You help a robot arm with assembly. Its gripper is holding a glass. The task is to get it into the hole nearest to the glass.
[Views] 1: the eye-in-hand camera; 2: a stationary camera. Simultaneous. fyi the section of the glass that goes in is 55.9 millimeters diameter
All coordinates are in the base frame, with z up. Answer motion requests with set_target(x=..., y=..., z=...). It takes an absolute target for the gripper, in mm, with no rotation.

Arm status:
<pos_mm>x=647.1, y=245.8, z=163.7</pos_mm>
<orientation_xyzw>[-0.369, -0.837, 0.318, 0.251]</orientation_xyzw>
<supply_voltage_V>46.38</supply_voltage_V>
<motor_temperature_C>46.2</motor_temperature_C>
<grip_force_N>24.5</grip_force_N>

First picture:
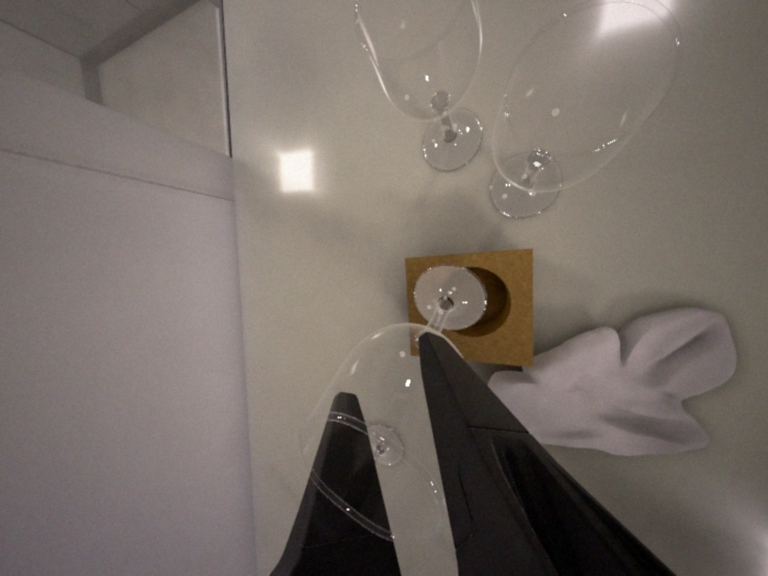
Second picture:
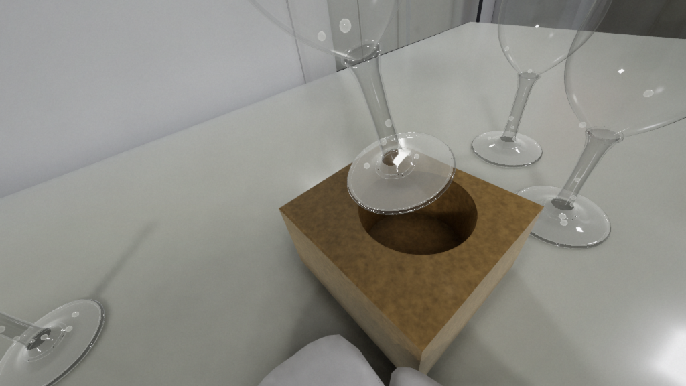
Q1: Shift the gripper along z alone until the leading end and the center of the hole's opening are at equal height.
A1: set_target(x=647.1, y=245.8, z=153.0)
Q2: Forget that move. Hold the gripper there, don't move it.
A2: set_target(x=647.1, y=245.8, z=163.7)
